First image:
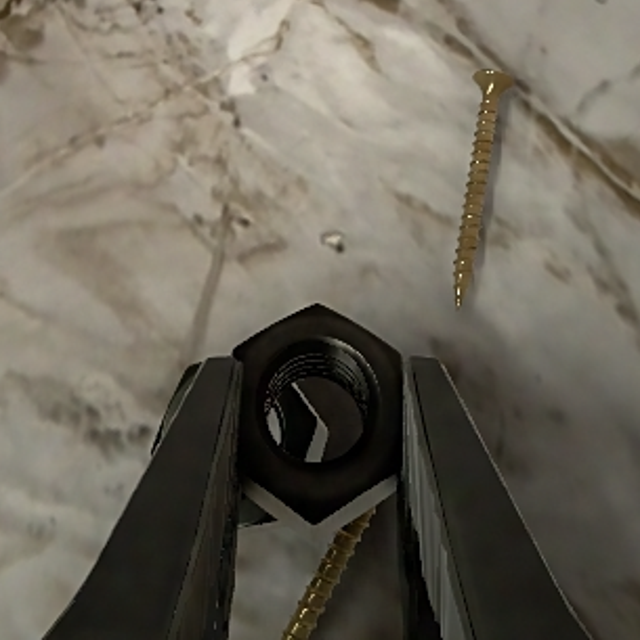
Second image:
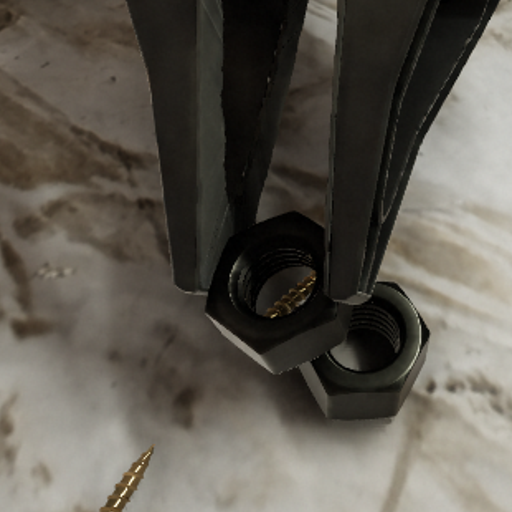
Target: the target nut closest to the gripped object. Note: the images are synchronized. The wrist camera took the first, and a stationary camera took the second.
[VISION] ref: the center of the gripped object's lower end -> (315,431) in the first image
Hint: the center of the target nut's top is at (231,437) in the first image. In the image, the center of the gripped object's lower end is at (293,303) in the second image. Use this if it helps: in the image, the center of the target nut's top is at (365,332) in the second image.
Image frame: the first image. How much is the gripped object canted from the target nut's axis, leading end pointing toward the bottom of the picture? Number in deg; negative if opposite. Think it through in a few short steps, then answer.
Leading end at (315,431)
10 mm back along its center line: (315,406)
If it were straight, that would be at (302,419)
The difference has a component of 13.1 px toward the top of the picture
At about 9.61 px/mm, that's 13.1 / 9.61 = 1.4 mm
Its back end leans asin(1.4 / 10) = 8° that way, so its leading end points toward the bottom of the picture
Answer: 8
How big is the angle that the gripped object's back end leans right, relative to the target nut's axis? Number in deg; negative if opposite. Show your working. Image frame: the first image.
Leading end at (315,431)
10 mm back along its center line: (315,406)
If it were straight, that would be at (302,419)
The difference has a component of 13.5 px right
At about 8.42 px/mm, that's 13.5 / 8.42 = 1.6 mm
Its back end leans asin(1.6 / 10) = 9° that way, so its leading end points left
Answer: 9
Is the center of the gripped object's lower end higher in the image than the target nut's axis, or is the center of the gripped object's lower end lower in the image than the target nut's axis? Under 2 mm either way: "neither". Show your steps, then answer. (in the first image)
Leading end at (315,431), target nut at (231,437)
Gap along the axis ≈ 6.6 mm
Pushed straight on, it lands at (323,438)
Its miss has a component of 3.0 px toward the bottom of the picture
Scale that way ≈ 8.54 px/mm
Offset = 3.0 / 8.54 = 0.4 mm
Answer: neither
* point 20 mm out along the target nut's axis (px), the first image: (190,414)
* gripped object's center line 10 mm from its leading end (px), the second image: (279,280)
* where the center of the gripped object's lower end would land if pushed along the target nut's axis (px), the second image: (294,322)
